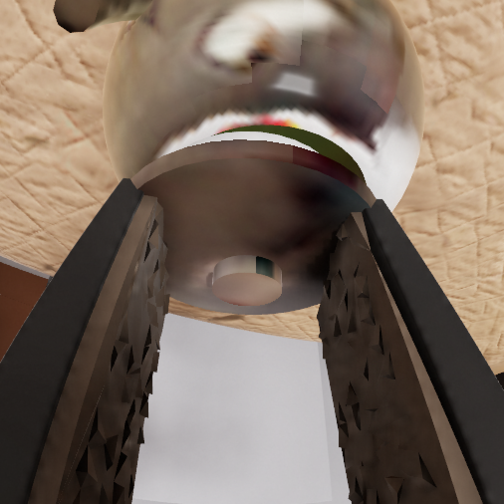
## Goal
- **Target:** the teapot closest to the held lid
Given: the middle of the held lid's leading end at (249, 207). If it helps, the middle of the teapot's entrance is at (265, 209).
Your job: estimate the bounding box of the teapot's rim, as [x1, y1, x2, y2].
[162, 124, 366, 266]
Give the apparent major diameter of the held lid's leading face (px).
189
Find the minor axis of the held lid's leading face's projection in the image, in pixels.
128
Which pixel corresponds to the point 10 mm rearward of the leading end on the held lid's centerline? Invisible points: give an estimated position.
(248, 252)
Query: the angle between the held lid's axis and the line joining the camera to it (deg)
49
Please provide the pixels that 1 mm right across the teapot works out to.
5.2
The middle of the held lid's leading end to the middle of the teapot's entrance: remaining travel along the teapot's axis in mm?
1.6 mm
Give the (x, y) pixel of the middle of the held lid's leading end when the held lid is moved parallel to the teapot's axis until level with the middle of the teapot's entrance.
(249, 201)
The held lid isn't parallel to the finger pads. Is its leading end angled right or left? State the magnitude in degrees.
0 deg
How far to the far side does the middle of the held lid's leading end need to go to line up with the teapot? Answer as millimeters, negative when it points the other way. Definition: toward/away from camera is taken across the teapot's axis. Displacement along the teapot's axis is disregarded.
+2.2
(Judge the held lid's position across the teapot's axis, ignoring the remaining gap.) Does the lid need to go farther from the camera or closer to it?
Farther from the camera, by 2.2 mm.
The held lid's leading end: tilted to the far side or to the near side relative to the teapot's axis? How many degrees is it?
1 deg to the near side
